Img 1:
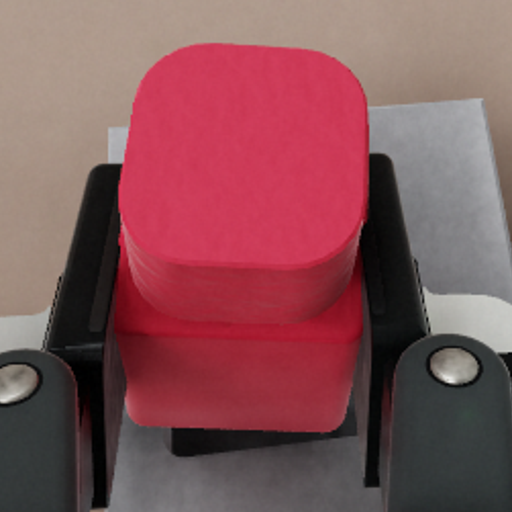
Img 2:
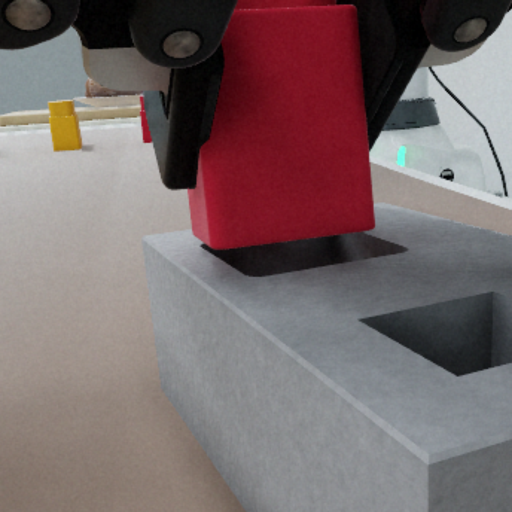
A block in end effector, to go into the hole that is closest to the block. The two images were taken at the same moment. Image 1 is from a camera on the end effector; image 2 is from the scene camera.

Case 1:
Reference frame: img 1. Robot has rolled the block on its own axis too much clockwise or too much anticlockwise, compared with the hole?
clockwise

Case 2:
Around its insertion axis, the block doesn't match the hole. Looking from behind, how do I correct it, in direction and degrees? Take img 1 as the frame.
Counter-clockwise by 8°

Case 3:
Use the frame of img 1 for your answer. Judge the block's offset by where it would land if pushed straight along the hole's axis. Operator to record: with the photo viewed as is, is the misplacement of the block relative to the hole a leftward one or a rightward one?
Leftward

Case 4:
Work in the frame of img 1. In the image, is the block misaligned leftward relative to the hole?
Yes

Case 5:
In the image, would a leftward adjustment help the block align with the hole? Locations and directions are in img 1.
No

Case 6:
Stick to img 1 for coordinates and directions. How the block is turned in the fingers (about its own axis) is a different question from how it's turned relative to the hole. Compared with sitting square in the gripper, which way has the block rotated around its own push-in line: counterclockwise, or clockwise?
It has rotated clockwise, by 4 degrees.

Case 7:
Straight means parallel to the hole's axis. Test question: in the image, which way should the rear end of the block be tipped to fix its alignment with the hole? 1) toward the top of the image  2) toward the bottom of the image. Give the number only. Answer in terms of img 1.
2

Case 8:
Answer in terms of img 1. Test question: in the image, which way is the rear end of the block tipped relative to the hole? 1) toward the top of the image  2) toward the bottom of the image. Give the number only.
1
